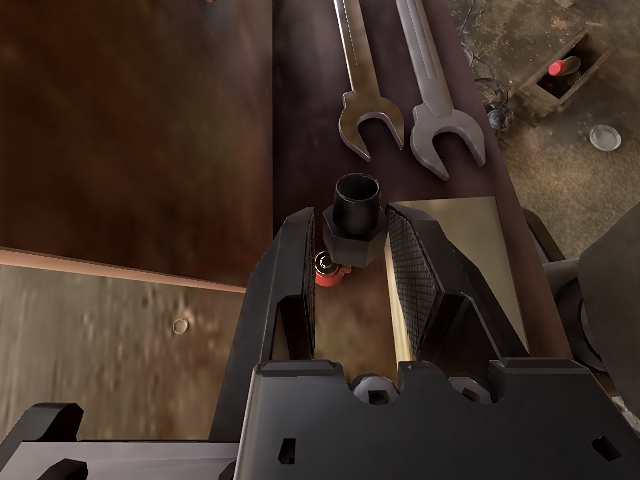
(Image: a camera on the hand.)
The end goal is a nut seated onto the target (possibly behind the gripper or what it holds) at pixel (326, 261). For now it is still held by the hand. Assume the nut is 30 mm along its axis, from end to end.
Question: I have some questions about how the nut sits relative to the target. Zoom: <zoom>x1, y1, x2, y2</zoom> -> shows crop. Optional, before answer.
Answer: <zoom>300, 180, 410, 290</zoom>
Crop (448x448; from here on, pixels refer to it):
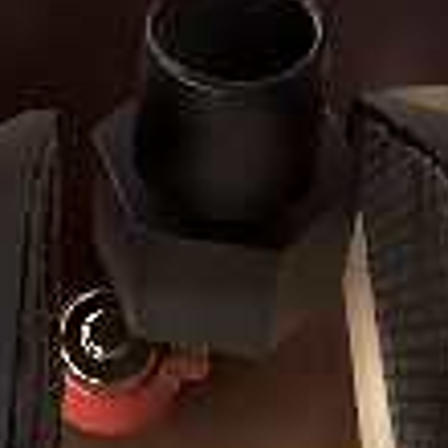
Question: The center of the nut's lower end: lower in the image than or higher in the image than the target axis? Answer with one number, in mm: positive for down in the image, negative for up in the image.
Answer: -5.3
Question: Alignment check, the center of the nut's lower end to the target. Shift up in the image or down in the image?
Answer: Down
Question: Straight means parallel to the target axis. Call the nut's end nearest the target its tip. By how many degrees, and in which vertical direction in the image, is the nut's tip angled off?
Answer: 26° down
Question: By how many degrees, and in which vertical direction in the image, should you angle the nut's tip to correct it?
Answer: 26° up
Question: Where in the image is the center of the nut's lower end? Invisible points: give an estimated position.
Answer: (216, 261)
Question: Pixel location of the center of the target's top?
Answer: (107, 330)
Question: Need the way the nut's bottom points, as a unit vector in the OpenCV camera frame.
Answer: [0.04, 0.64, 0.77]
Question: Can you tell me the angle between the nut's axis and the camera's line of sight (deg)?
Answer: 39°
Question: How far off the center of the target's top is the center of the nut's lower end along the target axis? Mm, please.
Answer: Can't tell exactly when looking along the axis: about 1 to 14 mm. A side view would settle it.
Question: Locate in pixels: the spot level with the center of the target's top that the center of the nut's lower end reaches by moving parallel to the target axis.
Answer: (208, 282)
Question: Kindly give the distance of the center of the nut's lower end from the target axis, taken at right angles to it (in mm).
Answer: 12.2 mm
